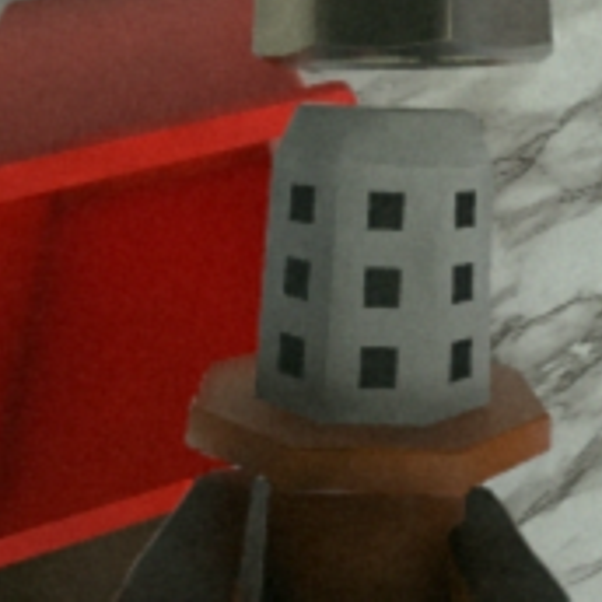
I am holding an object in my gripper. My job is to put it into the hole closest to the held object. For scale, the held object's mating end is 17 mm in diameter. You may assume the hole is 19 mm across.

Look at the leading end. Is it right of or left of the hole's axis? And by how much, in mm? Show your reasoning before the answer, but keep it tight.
Leading end at (384, 106), hole at (408, 63)
Gap along the axis ≈ 3.7 mm
Pushed straight in, it lands at (384, 60)
Its miss has a component of 24.7 px left
Scale that way ≈ 11.54 px/mm
Offset = 24.7 / 11.54 = 2.1 mm
Answer: 2.1 mm left
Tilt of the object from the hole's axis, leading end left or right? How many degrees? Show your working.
Leading end at (384, 106)
30 mm back along its center line: (362, 532)
If it were straight, that would be at (389, 535)
The difference has a component of 26.6 px left
At about 13.72 px/mm, that's 26.6 / 13.72 = 1.9 mm
Its rear end leans asin(1.9 / 30) = 4° that way, so its leading end points right
Answer: 4° right
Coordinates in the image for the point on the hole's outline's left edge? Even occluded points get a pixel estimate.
(302, 65)
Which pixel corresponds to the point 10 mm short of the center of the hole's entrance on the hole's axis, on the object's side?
(411, 181)
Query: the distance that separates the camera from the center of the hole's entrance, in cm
8.4 cm
